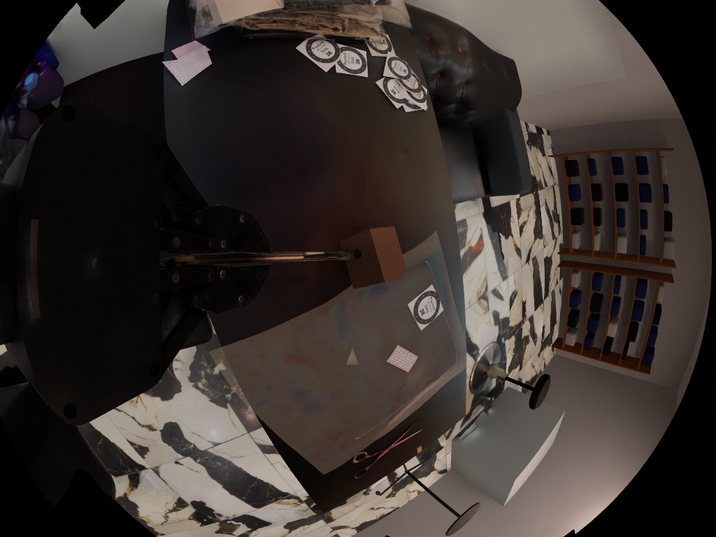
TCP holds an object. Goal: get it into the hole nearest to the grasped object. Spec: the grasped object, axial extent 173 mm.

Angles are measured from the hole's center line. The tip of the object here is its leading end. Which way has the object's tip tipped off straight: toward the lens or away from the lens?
Toward the lens, by 7°.
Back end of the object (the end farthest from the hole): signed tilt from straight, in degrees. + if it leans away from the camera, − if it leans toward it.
7°
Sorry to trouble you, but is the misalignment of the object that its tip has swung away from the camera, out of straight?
No
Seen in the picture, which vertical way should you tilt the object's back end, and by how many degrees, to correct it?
Down, 9°
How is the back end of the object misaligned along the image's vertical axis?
Tilted up
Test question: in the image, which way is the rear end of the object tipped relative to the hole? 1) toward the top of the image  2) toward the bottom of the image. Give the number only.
1
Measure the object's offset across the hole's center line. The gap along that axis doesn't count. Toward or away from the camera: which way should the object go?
Toward the camera
